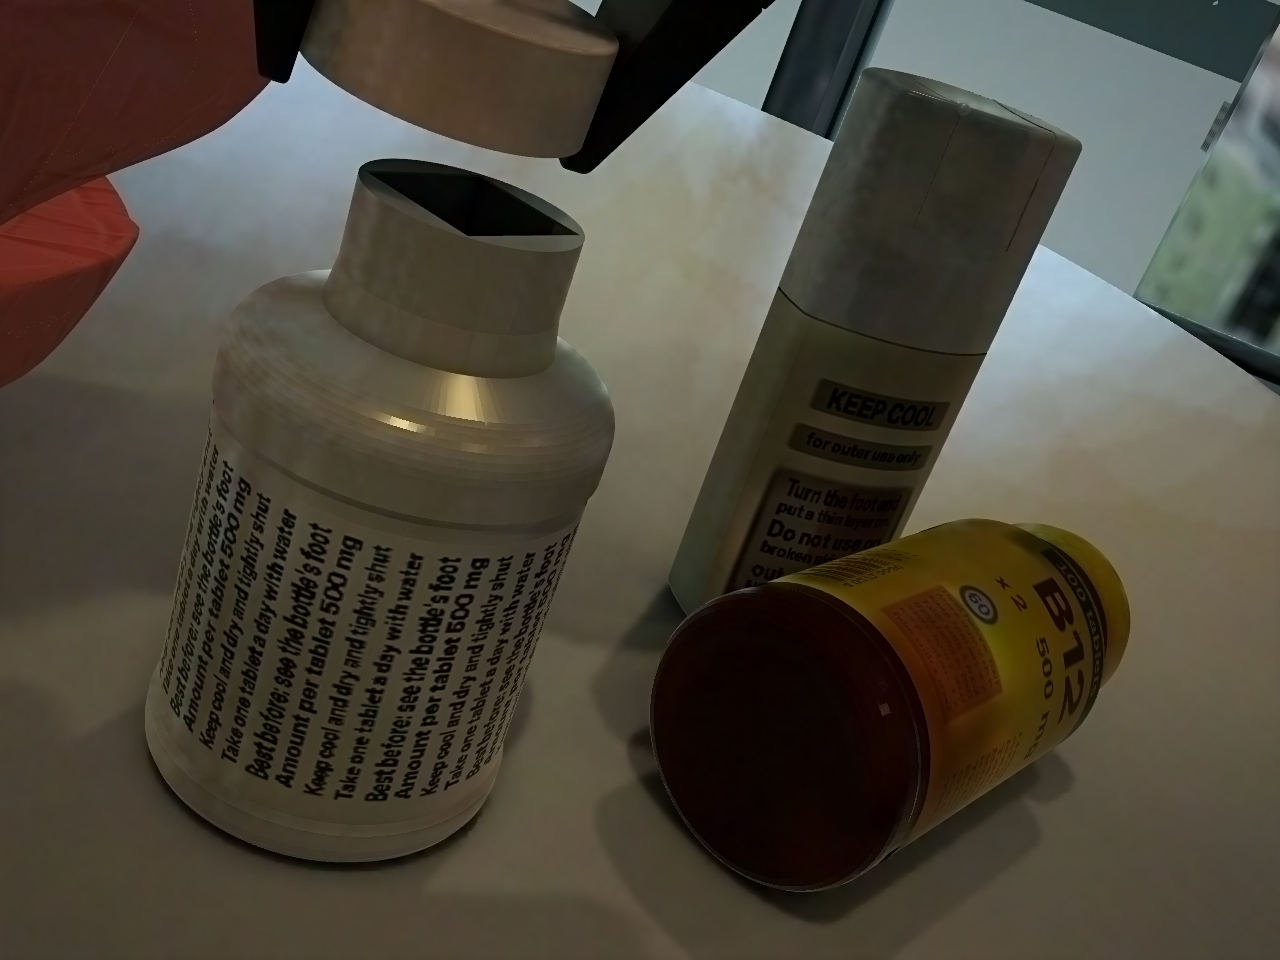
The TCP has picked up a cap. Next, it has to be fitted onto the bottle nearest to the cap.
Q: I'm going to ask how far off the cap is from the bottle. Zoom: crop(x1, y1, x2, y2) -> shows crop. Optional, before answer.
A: crop(80, 0, 610, 530)
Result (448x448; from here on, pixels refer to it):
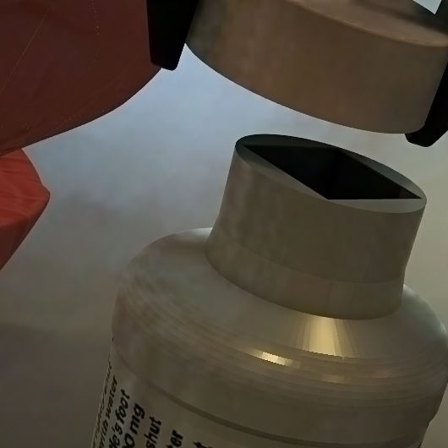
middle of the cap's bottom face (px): x=307, y=76
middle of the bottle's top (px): x=333, y=171
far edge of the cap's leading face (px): x=318, y=48
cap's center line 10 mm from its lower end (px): x=327, y=15
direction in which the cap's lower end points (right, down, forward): [-0.37, 0.81, 0.45]
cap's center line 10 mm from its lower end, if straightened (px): x=324, y=13
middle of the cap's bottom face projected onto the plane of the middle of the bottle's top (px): x=290, y=145
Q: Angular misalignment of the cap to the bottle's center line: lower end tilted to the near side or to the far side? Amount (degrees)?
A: far side, 3 degrees
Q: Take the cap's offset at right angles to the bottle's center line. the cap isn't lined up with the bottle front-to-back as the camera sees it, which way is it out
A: back, away from the camera
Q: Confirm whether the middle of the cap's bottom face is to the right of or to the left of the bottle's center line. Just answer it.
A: left
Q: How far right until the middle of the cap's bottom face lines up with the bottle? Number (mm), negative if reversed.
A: 7.6
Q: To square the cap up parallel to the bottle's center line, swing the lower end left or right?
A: right
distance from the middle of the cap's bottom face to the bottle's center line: 10.5 mm
